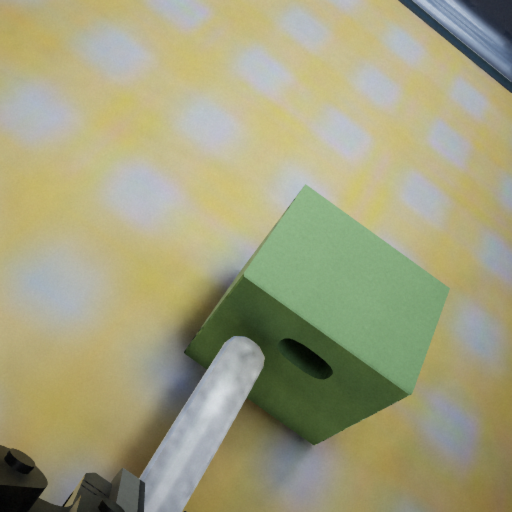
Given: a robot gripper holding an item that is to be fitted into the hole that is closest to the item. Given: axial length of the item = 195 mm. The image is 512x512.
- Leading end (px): (252, 342)
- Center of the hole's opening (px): (304, 359)
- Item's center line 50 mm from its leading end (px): (162, 481)
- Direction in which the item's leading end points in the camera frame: [0.47, -0.65, 0.61]
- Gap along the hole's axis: 3.3 mm
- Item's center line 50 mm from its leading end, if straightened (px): (166, 482)
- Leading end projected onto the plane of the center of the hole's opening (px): (256, 334)
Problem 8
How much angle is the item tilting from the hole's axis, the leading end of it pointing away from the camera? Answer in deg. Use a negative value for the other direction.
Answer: -1
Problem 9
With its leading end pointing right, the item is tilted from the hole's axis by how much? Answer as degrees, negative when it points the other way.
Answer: 1
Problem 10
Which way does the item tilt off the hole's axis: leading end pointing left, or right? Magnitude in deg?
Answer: Right, 1°
